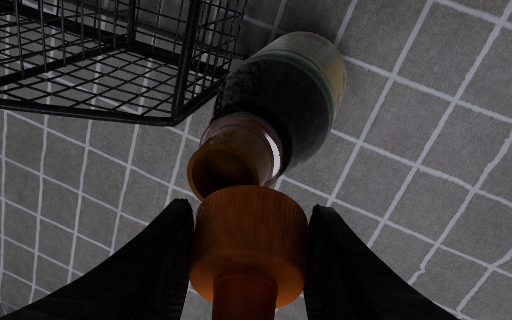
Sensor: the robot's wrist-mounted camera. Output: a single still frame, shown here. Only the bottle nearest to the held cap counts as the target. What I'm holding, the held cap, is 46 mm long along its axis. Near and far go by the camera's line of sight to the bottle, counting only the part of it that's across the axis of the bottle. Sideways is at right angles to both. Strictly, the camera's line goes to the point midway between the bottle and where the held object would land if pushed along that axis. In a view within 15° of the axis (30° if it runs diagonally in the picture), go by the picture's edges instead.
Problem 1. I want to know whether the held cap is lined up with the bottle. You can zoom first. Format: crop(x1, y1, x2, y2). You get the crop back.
crop(90, 50, 360, 320)
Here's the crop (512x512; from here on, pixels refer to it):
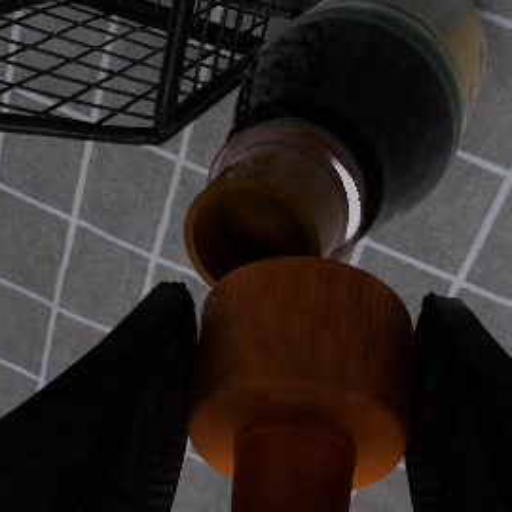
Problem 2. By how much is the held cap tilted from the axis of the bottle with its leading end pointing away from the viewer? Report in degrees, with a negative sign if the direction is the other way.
-11
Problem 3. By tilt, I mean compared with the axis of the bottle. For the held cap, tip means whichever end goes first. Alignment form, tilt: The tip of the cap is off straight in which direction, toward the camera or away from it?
The tip is off straight by 11° toward the camera.
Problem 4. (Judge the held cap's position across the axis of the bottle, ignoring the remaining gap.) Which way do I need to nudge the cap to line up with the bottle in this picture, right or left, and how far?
Left, 14.6 mm
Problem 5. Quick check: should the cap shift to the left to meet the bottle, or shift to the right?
It should shift to the left.
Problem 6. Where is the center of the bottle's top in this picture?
(250, 245)
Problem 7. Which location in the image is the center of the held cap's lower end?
(306, 327)
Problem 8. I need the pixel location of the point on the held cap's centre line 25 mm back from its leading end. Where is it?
(291, 481)
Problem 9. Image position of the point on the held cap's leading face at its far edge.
(262, 379)
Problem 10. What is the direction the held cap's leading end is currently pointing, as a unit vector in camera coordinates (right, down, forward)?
[0.07, -0.68, 0.73]
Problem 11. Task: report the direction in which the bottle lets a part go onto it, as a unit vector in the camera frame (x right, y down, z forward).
[0.27, -0.40, 0.87]
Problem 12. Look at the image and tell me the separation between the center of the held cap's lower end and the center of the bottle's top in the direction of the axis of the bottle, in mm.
16.7 mm
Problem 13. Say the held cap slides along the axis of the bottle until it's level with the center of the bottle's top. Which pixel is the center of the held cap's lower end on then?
(334, 274)
